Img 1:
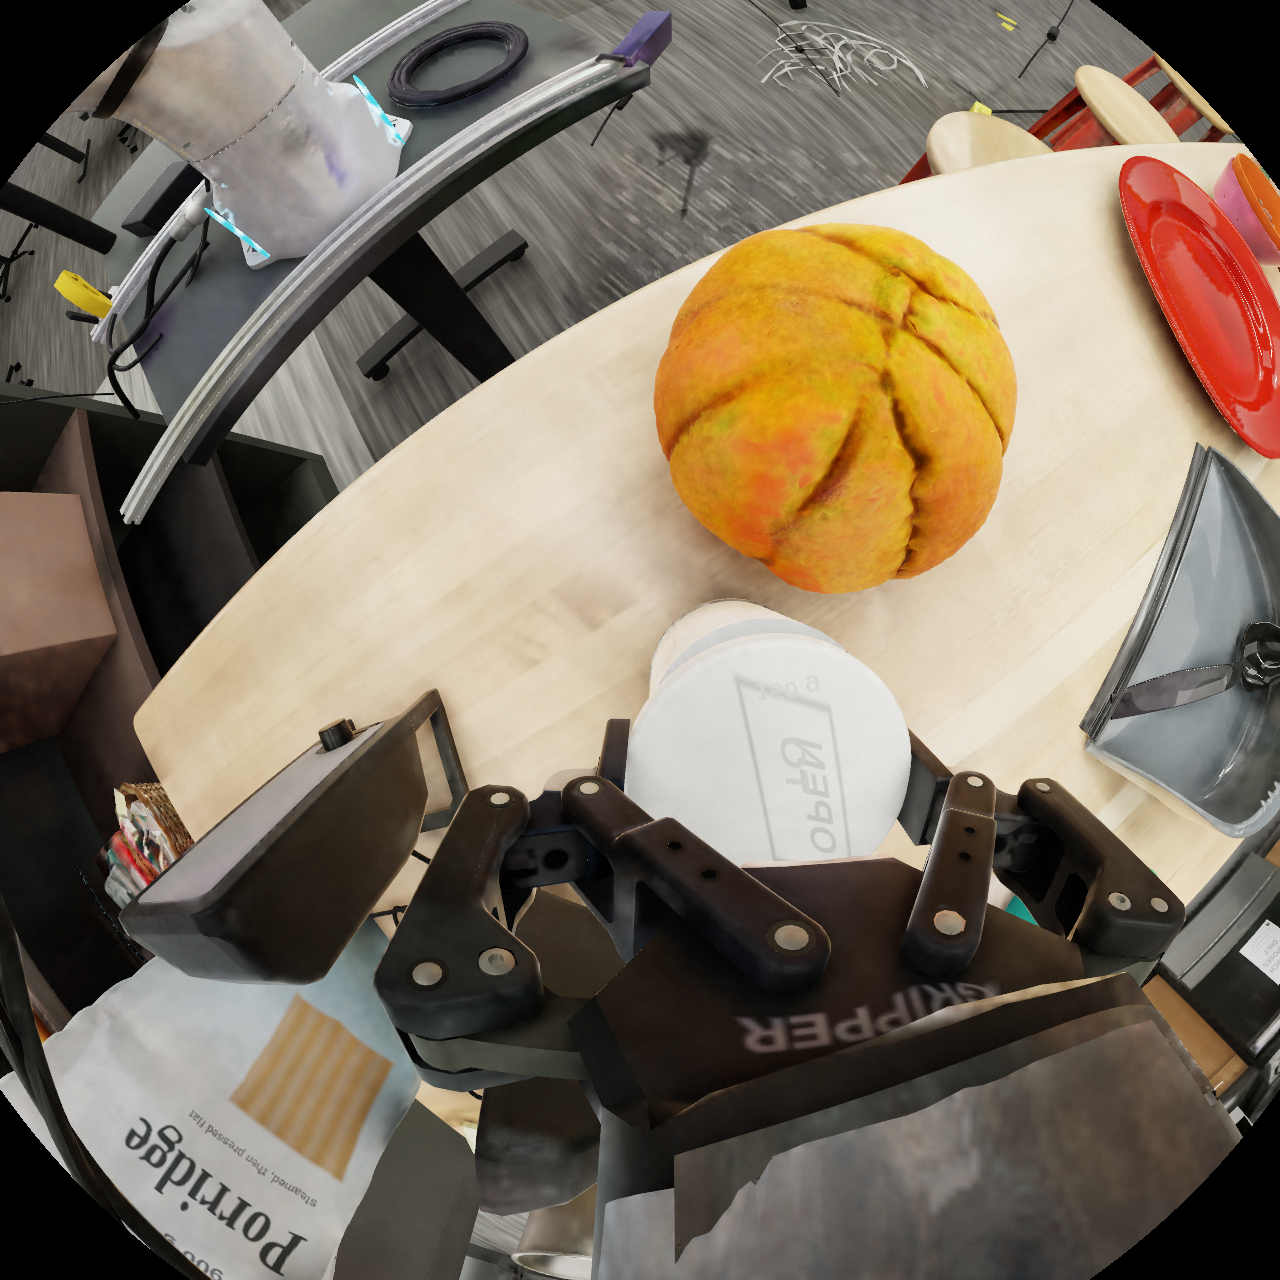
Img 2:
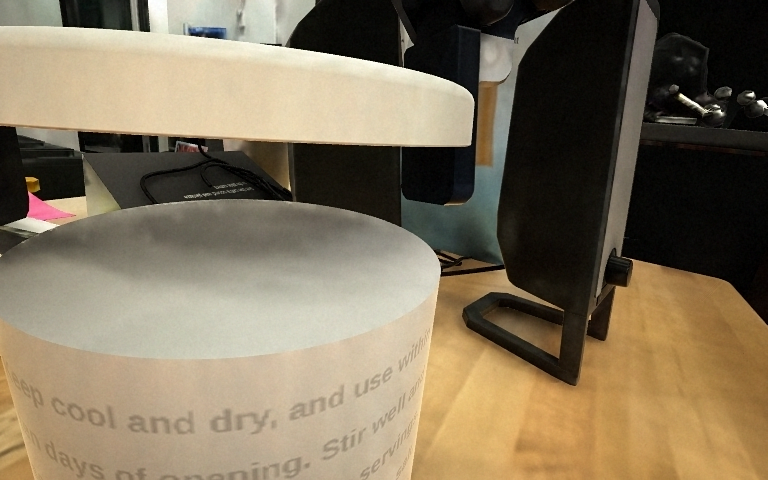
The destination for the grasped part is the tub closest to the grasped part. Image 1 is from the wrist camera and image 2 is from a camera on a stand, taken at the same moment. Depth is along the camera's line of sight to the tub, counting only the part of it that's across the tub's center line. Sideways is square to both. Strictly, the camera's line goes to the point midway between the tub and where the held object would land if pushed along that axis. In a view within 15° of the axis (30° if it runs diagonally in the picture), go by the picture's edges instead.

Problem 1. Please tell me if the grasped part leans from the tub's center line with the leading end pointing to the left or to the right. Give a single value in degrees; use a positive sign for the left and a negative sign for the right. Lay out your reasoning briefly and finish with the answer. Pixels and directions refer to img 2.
Leading end at (260, 132)
10 mm back along its center line: (258, 76)
If it were straight, that would be at (259, 76)
The difference has a component of 1.5 px to the left
At about 5.77 px/mm, that's 1.5 / 5.77 = 0.3 mm
Its tail end leans asin(0.3 / 10) = 2° that way, so its leading end points to the right
Answer: -2

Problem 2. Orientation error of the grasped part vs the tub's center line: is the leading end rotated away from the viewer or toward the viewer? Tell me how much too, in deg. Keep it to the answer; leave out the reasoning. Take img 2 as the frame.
toward, 2 deg

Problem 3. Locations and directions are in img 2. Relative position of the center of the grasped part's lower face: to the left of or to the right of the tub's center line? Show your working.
Leading end at (260, 132), tub at (253, 242)
Gap along the axis ≈ 20.5 mm
Pushed straight on, it lands at (260, 234)
Its miss has a component of 7.2 px to the right
Scale that way ≈ 5.2 px/mm
Offset = 7.2 / 5.2 = 1.4 mm
Answer: right

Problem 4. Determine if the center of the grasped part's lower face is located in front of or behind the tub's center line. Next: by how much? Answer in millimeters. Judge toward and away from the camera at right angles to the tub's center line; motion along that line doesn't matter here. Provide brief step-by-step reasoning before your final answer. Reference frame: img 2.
Img 2: leading end at (260, 132), tub at (253, 242)
Img 1: leading end at (768, 775), tub at (764, 737)
Let g be the gap along the axis, d the offset away from img 2's camera, and s the offset to the right in img 2
s ≈ 1.4 mm
In img 2 it looks 21.0 mm out along the axis: 0.94 g + 0.33 d = 21.0
In img 1 it looks -4.3 mm across the axis (right is positive): -0.67 d - 0.74 s = -4.3
Solving: g = 20.6 mm, d = 4.9 mm
Answer: behind, 4.9 mm
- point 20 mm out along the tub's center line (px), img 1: (777, 758)
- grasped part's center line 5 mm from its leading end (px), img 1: (771, 782)
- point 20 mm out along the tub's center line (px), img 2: (252, 137)
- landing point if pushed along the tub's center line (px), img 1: (756, 751)
